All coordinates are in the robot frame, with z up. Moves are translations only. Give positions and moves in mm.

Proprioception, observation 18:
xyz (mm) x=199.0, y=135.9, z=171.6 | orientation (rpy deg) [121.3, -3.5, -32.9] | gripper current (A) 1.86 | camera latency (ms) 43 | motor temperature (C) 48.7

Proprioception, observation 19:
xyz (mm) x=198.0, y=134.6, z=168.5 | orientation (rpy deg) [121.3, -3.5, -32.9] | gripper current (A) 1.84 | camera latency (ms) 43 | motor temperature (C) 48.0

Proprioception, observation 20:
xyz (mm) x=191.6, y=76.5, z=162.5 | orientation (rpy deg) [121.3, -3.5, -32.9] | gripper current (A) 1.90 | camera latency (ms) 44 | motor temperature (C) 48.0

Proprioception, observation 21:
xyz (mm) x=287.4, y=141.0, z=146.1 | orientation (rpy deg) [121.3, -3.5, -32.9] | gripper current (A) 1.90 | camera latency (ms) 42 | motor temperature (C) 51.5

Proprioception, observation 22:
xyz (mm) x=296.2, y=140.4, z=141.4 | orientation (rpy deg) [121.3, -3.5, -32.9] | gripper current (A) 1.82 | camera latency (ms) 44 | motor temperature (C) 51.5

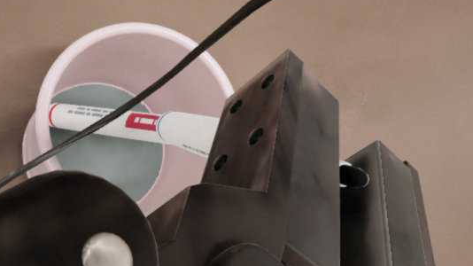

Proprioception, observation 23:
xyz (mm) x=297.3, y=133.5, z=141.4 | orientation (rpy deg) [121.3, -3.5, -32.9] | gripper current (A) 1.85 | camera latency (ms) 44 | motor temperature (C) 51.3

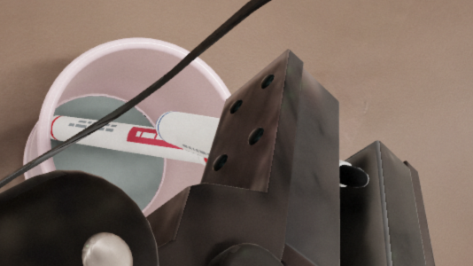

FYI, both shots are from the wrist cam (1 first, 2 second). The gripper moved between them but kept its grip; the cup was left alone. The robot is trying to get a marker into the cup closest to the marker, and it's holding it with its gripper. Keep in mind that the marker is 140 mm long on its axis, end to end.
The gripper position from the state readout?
x=297.3, y=133.5, z=141.4

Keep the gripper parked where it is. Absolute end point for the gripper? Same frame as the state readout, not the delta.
x=297.3, y=133.5, z=141.4

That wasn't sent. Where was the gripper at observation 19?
x=198.0, y=134.6, z=168.5
